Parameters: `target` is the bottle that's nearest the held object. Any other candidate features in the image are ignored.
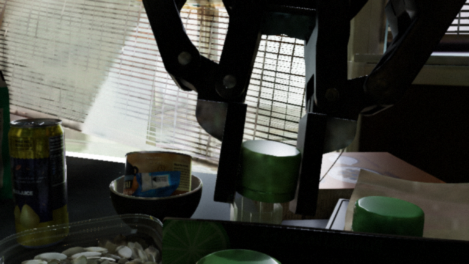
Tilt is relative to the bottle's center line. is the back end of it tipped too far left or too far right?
right
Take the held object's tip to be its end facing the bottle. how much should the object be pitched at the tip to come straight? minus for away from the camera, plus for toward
+2°
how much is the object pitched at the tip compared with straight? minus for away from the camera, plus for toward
-2°
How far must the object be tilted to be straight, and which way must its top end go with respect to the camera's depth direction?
2 degrees, top end away from the camera
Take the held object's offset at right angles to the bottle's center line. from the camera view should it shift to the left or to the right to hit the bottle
to the left
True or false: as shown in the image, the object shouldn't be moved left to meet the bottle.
False
